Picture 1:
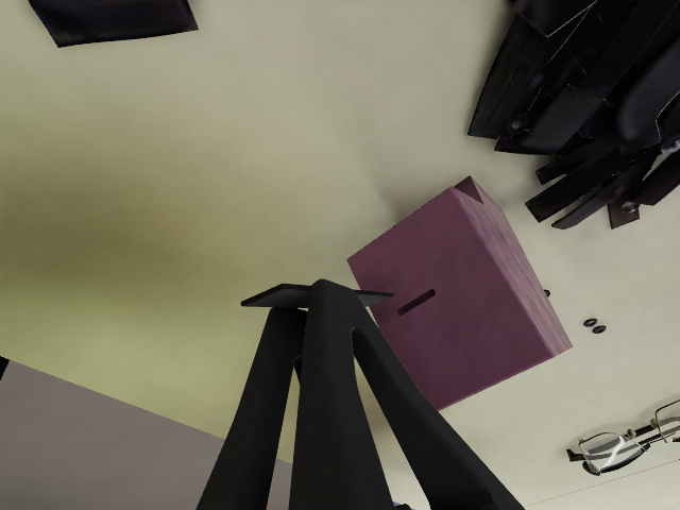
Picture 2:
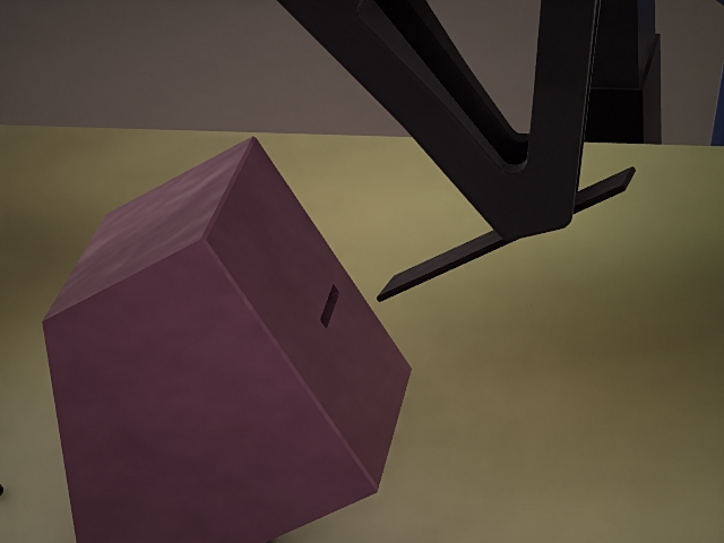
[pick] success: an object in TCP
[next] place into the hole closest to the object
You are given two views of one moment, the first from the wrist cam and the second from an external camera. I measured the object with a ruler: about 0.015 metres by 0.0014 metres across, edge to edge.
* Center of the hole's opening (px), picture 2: (330, 306)
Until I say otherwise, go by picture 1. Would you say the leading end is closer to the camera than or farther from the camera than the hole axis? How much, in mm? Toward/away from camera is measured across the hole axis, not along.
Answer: Farther, 11 mm
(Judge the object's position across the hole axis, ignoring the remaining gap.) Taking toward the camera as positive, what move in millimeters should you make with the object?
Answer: 11 mm
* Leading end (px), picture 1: (376, 301)
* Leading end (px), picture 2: (385, 289)
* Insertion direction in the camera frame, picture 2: [-0.83, 0.41, 0.37]
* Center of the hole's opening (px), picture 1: (415, 302)
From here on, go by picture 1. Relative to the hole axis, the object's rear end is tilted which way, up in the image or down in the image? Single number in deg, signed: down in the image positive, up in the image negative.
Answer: -1
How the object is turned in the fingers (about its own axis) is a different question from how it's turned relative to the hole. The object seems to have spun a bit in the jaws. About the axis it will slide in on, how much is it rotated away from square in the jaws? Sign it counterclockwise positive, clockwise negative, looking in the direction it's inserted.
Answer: -6°
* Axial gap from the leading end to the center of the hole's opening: 9 mm
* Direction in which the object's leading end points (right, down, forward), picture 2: [-0.85, 0.39, 0.36]
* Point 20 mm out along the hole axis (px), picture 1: (389, 302)
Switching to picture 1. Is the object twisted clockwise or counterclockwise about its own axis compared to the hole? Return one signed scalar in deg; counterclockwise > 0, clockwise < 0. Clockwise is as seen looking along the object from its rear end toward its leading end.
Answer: -11
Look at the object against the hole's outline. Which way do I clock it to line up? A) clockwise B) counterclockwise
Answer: B
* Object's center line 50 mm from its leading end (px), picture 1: (282, 296)
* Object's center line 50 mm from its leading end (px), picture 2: (595, 193)
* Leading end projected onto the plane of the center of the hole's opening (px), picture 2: (351, 305)
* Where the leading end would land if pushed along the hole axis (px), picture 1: (387, 301)
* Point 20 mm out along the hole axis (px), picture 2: (410, 266)
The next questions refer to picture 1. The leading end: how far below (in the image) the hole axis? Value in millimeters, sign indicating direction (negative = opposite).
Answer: 0
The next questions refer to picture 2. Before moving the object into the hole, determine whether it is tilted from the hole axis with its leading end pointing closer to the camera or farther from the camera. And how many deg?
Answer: 0 deg
